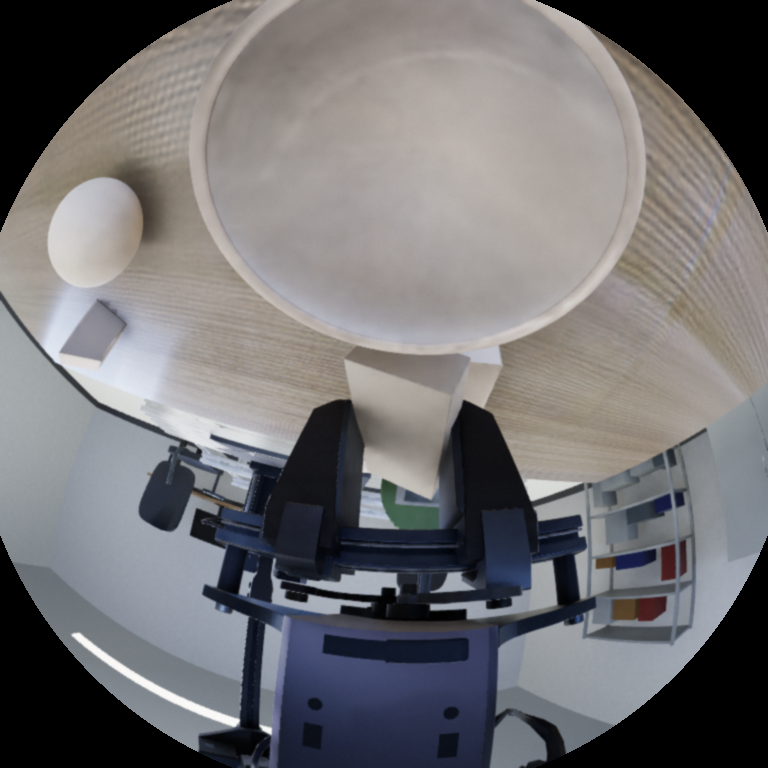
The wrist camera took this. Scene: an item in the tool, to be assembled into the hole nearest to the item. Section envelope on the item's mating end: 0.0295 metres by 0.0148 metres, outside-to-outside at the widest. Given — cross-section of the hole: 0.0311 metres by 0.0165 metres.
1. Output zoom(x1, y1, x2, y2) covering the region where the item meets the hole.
zoom(300, 310, 510, 520)
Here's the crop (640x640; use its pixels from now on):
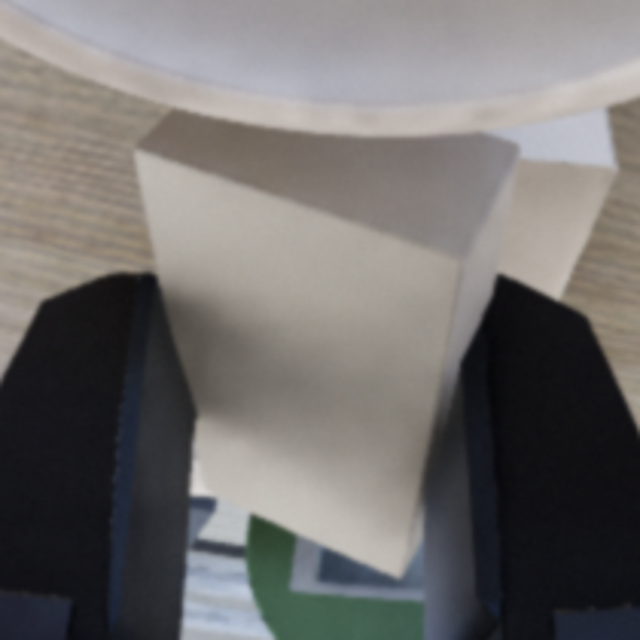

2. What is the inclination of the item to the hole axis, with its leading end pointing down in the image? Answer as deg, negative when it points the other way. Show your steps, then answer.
Leading end at (325, 492)
50 mm back along its center line: (325, 229)
If it were straight, that would be at (316, 323)
The difference has a component of 99.9 px up in the image
At about 9.95 px/mm, that's 99.9 / 9.95 = 10.0 mm
Its back end leans asin(10.0 / 50) = 12° that way, so its leading end points down in the image
=> 12

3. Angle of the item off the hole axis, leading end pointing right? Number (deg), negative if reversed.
-1

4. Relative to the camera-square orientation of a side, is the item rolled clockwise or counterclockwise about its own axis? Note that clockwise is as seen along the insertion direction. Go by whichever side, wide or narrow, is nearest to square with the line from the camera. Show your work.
Across its leading end, its midline runs from (231, 450) to (425, 534)
Square to the camera, that would run from (217, 490) to (433, 490)
So it's rolled about 27° clockwise
=> Clockwise

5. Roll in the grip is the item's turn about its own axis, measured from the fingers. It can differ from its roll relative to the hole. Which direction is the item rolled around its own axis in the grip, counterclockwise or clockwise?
Clockwise

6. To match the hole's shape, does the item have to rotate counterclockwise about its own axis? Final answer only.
Yes

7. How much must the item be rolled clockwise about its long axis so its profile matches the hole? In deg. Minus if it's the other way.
-21
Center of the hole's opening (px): (406, 543)
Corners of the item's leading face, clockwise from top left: (257, 411), (446, 489), (401, 581), (204, 490)
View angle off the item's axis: 28°
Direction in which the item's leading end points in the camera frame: [0.06, 0.71, 0.70]
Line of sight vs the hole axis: 13°
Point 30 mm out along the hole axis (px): (422, 496)
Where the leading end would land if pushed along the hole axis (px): (328, 548)
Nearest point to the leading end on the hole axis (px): (426, 485)
